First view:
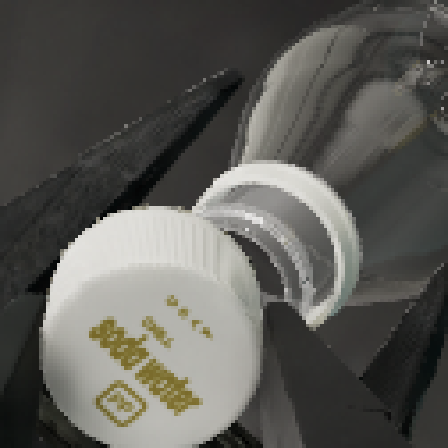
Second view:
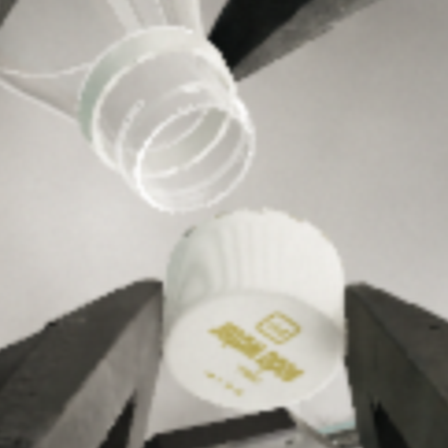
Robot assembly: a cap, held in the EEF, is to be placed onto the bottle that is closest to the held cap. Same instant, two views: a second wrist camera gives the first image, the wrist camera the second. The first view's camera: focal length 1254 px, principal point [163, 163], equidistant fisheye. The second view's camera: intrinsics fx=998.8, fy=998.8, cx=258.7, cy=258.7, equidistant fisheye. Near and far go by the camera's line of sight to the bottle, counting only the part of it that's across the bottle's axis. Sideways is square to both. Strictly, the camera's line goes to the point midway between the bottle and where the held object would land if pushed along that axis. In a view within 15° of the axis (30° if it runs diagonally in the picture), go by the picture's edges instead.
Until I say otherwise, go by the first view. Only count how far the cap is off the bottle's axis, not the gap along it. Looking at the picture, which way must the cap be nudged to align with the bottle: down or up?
Down

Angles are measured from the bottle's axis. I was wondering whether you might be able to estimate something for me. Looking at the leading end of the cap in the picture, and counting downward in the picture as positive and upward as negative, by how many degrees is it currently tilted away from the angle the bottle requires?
-19.3°

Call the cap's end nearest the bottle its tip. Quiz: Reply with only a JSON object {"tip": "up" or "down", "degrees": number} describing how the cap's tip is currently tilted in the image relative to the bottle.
{"tip": "up", "degrees": 19.3}

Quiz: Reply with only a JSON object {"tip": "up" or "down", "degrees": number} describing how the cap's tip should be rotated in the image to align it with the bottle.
{"tip": "down", "degrees": 19.3}

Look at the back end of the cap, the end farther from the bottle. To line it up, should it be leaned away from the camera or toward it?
Away

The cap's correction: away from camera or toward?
Away from the camera.

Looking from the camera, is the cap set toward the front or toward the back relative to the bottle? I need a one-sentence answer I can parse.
It is set toward the front.
